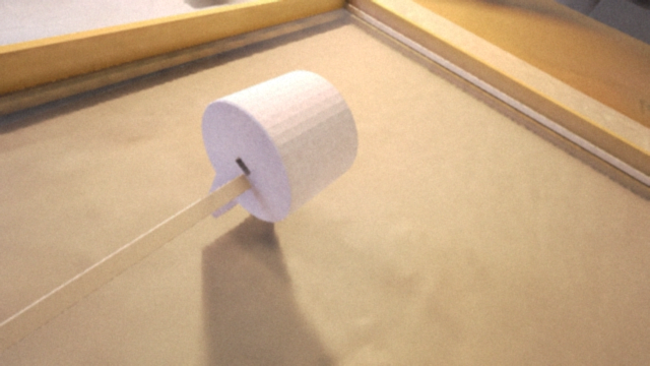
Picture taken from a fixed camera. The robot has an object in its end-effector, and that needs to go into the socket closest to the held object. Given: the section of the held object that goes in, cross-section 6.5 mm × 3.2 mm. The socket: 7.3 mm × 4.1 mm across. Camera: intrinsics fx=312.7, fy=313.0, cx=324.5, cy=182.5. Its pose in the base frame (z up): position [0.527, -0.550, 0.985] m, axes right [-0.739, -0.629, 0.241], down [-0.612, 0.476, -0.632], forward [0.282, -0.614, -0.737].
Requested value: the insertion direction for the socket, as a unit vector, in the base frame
[0.00, -1.00, 0.00]
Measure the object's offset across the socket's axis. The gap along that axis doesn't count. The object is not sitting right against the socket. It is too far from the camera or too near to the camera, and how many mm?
Too far from the camera, by 3 mm.
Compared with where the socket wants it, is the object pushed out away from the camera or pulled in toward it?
Pushed out
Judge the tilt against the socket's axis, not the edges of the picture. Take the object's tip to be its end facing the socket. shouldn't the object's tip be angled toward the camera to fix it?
no
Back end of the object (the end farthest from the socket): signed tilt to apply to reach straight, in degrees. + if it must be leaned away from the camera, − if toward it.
-6°
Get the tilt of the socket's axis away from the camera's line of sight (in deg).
63 degrees
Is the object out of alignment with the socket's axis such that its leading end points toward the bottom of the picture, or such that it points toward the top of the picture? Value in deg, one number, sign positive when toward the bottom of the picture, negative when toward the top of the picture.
-3
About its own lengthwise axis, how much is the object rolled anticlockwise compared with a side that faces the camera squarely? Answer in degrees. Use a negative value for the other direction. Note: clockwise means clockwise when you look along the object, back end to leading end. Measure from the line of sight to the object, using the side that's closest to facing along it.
-2
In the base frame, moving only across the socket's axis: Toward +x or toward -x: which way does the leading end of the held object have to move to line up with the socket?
+x
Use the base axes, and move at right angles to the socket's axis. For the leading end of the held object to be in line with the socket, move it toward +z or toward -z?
+z
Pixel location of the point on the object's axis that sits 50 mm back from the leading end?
[101, 276]
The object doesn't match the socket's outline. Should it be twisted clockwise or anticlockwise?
anticlockwise
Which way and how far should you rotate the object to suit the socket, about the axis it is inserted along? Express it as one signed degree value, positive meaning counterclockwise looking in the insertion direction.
+10°
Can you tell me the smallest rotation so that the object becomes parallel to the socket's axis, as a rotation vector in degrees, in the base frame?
[6, 0, 1]
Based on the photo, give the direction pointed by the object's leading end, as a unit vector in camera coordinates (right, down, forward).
[0.66, -0.53, 0.53]
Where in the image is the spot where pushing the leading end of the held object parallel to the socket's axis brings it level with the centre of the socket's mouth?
[247, 180]
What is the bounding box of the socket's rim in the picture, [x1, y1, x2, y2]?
[235, 155, 251, 177]
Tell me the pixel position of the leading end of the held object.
[246, 180]
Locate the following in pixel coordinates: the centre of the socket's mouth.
[243, 166]
